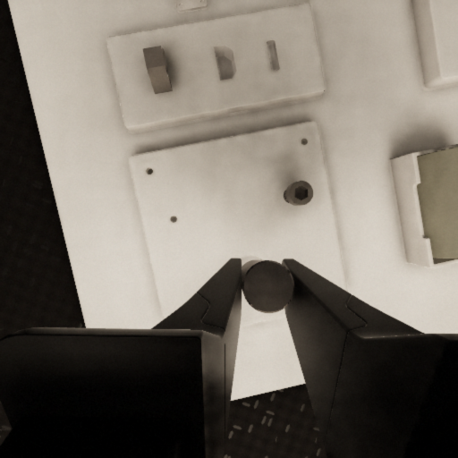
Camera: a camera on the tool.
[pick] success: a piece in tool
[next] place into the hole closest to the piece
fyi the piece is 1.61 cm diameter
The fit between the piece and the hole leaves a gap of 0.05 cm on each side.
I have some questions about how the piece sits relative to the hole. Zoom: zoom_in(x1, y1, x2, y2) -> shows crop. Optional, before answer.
zoom_in(190, 210, 320, 340)
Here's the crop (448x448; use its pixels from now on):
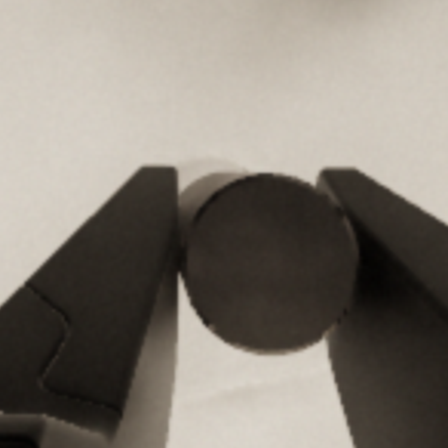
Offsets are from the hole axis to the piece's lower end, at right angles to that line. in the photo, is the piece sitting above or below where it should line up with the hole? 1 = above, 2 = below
1
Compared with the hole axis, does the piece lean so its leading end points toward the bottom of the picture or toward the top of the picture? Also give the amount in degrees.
9 degrees down
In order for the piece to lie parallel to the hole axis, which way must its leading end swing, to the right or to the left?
Left
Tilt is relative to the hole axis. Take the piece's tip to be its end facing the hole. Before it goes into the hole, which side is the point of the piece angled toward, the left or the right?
It's angled toward the right.
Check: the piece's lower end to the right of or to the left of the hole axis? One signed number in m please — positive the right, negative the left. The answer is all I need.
-0.0015
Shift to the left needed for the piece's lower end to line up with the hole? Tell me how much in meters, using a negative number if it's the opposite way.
-0.0015
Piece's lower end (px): [225, 229]
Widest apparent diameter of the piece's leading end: 118 px
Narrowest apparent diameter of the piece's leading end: 114 px
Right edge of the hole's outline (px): [258, 203]
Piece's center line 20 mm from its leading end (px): [239, 240]
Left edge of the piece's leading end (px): [168, 230]
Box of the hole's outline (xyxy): [158, 153, 258, 254]
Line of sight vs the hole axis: 13 degrees
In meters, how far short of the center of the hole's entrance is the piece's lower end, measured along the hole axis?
Unclear from nearly end-on: about 0.0180 to 0.0360 m. A look from the side would help.
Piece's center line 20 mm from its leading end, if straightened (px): [250, 266]
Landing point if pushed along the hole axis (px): [199, 191]
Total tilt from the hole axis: 10 degrees
